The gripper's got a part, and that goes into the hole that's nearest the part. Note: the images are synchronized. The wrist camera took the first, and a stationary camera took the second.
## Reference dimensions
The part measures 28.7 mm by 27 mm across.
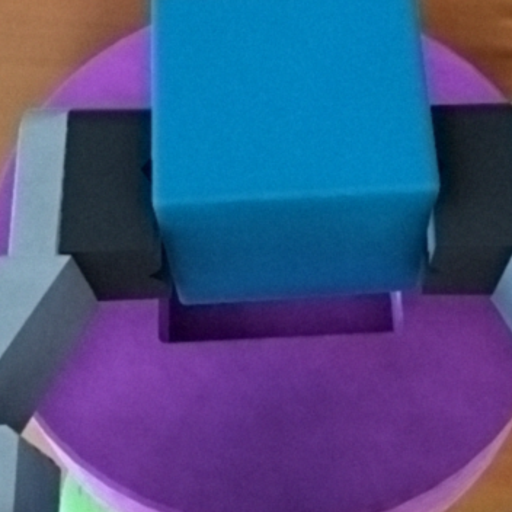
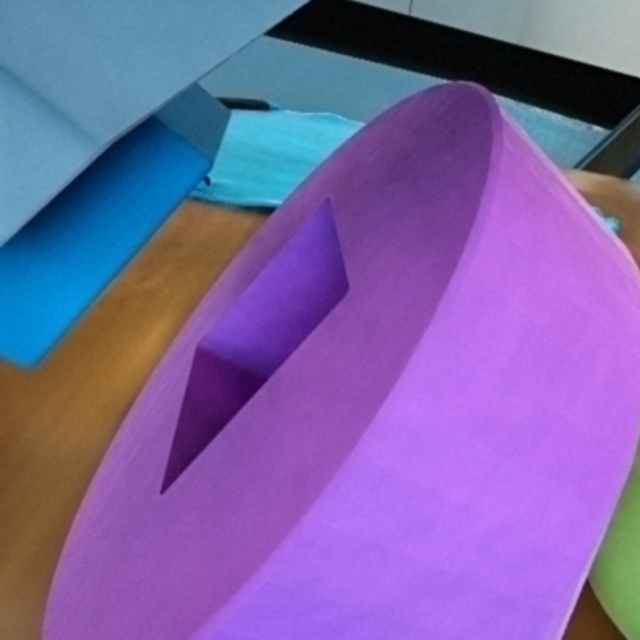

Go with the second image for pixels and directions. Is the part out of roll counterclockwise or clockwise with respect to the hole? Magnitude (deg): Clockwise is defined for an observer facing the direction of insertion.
counterclockwise, 1 deg

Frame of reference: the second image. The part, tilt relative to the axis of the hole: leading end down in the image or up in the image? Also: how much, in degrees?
down, 1 deg

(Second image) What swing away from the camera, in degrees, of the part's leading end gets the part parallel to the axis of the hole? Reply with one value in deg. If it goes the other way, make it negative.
-1

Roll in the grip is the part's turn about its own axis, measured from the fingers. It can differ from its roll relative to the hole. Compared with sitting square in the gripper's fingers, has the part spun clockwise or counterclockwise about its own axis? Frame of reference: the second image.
counterclockwise

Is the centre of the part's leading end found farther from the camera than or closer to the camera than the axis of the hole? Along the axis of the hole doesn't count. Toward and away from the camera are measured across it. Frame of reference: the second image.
farther
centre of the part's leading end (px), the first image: (293, 198)
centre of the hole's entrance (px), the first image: (277, 231)
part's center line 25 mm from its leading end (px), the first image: (290, 97)
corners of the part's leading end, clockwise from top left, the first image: (177, 111), (396, 99), (418, 292), (179, 307)
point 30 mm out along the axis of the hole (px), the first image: (272, 121)
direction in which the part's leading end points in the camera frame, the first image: [-0.02, 0.46, 0.89]
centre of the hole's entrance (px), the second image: (257, 322)
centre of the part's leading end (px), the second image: (149, 222)
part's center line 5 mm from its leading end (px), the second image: (103, 192)
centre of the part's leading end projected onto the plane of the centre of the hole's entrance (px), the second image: (272, 298)
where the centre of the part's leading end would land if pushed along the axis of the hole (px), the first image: (294, 250)
